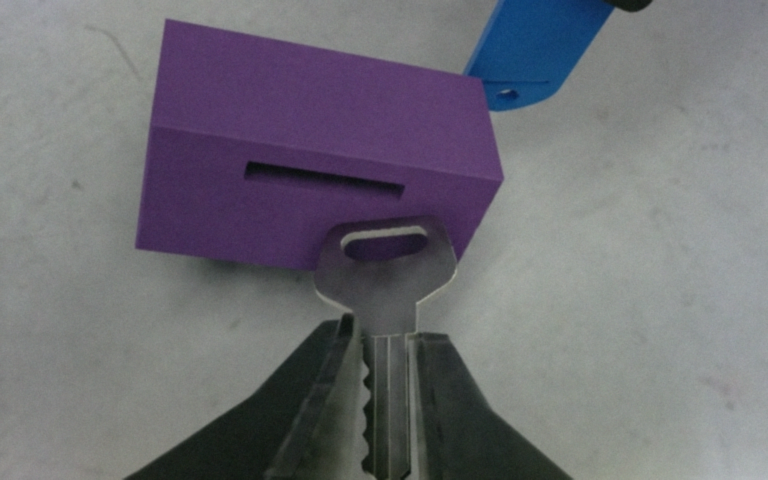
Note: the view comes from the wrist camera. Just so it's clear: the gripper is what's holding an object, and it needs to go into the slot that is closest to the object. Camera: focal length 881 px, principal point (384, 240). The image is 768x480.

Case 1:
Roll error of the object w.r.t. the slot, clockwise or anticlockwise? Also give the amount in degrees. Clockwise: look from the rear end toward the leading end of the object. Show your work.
Across its leading end, its midline runs from (330, 226) to (441, 215)
Matched to the slot, that would run from (330, 211) to (438, 231)
So it's rolled about 25° anticlockwise
=> 25 deg anticlockwise
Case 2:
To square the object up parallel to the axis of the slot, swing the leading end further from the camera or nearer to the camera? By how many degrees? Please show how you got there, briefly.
Leading end at (385, 221)
30 mm back along its center line: (385, 363)
If it were straight, that would be at (399, 359)
The difference has a component of 3.7 px further from the camera
At about 3.39 px/mm, that's 3.7 / 3.39 = 1.1 mm
Its rear end leans asin(1.1 / 30) = 2° that way, so its leading end points nearer to the camera
=> 2 deg further
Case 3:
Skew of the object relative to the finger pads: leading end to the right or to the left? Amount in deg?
1 deg left
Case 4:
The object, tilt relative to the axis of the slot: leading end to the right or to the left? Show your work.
Leading end at (385, 221)
30 mm back along its center line: (385, 363)
If it were straight, that would be at (399, 359)
The difference has a component of 13.9 px to the left
At about 6.19 px/mm, that's 13.9 / 6.19 = 2.2 mm
Its rear end leans asin(2.2 / 30) = 4° that way, so its leading end points to the right
=> Right
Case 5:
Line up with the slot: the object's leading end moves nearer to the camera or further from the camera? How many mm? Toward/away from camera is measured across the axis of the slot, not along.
10.2 mm nearer
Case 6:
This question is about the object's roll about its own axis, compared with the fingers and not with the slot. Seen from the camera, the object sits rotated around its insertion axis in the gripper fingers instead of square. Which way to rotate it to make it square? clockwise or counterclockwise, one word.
clockwise
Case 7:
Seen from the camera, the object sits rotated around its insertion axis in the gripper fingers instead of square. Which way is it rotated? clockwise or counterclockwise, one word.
counterclockwise
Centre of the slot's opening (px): (325, 182)
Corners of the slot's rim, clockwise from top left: (247, 160), (406, 185), (398, 202), (243, 179)
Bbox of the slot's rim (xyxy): [243, 160, 406, 202]
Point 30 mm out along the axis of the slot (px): (331, 322)
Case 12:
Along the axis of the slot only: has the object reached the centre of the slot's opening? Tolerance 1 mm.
Yes
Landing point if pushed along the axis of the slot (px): (385, 217)
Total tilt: 5 deg
